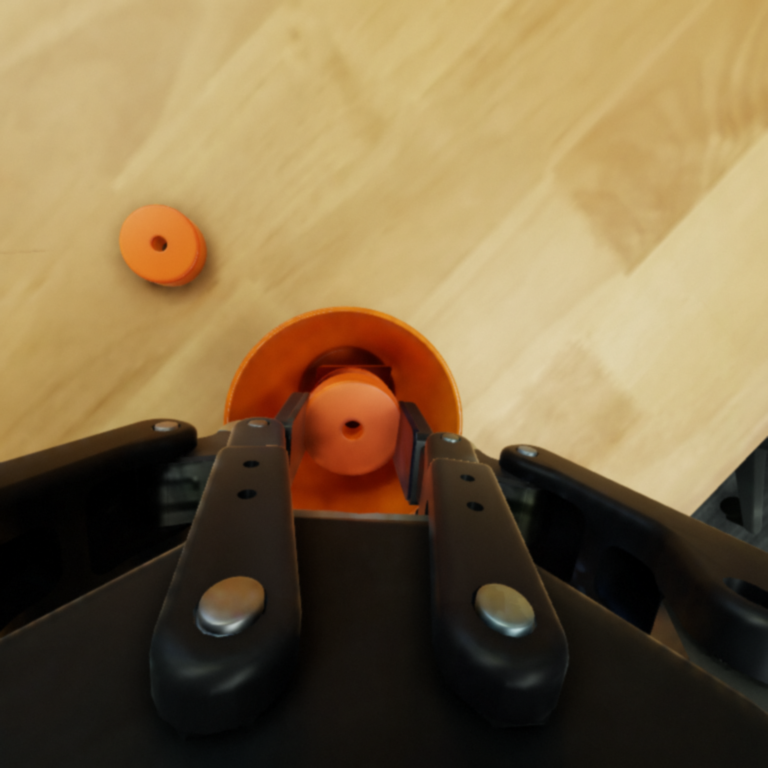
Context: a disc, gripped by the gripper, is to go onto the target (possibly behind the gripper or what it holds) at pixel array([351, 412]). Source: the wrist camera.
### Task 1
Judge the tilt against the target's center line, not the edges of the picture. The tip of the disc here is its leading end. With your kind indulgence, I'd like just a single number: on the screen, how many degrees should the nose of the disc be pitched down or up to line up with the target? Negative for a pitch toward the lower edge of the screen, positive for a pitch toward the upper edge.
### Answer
-11°
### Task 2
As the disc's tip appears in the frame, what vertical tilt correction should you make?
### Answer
Tip tilted down
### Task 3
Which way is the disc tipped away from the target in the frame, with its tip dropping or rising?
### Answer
rising
